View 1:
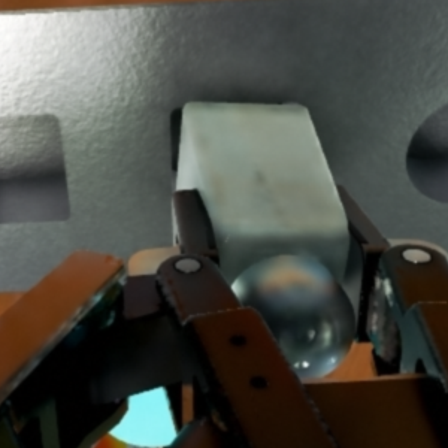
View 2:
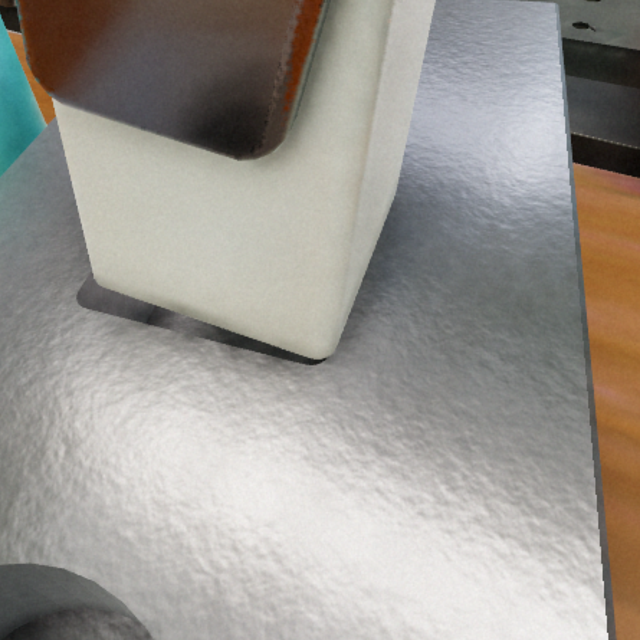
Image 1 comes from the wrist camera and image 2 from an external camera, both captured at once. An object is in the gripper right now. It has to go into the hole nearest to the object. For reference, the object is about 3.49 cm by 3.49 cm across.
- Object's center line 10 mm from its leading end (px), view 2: [250, 183]
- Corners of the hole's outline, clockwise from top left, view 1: [169, 108], [302, 101], [293, 211], [173, 216]
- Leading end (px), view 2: [249, 236]
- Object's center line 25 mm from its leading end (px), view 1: [253, 204]
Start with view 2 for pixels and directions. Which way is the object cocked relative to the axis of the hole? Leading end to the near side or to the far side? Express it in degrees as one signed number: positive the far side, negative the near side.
+1
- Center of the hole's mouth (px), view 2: [230, 242]
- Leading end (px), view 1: [238, 156]
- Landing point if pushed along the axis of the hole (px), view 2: [249, 249]
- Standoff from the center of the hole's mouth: 2.7 mm
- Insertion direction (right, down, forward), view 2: [0.08, 0.61, 0.79]
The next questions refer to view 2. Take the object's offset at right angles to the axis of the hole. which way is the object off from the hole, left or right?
right
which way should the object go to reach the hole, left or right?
left
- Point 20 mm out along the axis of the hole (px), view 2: [226, 126]
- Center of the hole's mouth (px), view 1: [234, 161]
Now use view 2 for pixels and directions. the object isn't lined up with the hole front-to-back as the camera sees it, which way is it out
forward, toward the camera
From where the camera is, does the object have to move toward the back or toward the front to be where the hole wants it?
back
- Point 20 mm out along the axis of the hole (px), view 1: [243, 199]
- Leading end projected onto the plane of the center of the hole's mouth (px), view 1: [237, 152]
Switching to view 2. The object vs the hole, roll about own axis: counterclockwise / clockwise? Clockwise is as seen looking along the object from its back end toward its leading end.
Clockwise
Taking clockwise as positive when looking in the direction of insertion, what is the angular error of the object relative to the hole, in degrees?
6°
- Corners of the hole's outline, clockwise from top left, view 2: [166, 155], [372, 187], [325, 369], [69, 304]
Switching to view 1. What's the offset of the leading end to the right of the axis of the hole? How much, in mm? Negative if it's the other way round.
+1.5
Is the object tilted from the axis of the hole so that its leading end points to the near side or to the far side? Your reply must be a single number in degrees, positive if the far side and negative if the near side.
0
